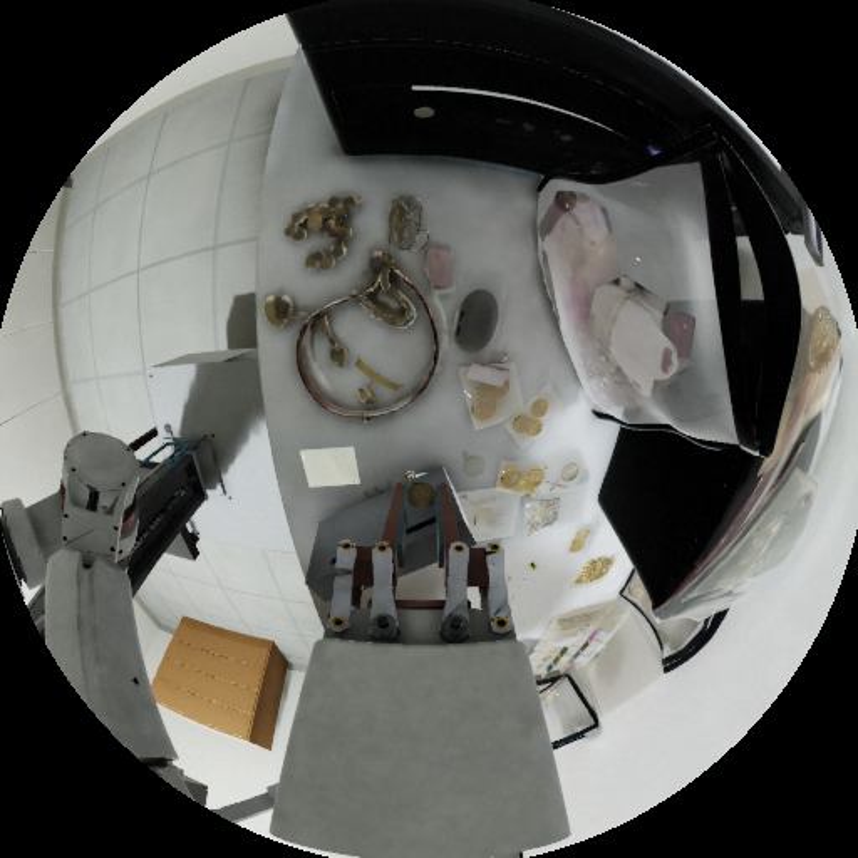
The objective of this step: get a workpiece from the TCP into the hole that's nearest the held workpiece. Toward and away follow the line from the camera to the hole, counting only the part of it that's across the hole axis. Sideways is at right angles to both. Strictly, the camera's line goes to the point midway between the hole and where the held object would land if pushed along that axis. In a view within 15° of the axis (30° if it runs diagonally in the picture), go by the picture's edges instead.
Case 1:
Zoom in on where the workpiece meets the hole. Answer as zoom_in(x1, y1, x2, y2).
zoom_in(340, 420, 510, 590)
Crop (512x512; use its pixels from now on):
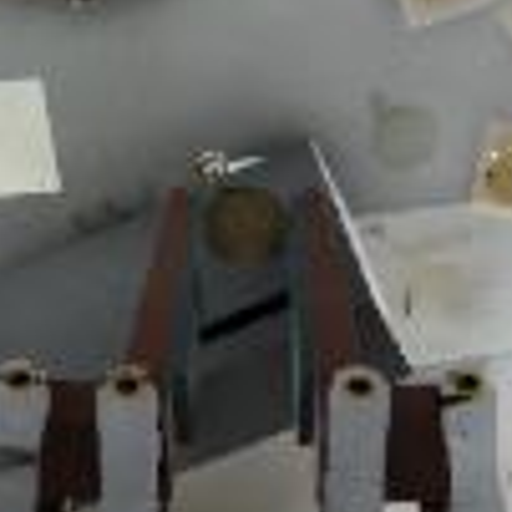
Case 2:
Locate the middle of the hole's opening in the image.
[245, 317]
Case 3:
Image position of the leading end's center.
[265, 264]
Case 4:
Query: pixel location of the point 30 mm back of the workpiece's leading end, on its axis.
[209, 161]
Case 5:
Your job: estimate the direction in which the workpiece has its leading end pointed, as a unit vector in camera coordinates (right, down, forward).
[0.42, 0.87, 0.26]
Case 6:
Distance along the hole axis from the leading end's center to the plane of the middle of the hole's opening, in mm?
12.3 mm
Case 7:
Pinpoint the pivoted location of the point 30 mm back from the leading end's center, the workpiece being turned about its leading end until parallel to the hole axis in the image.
[208, 169]
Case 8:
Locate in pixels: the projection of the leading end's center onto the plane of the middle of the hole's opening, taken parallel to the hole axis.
[286, 299]
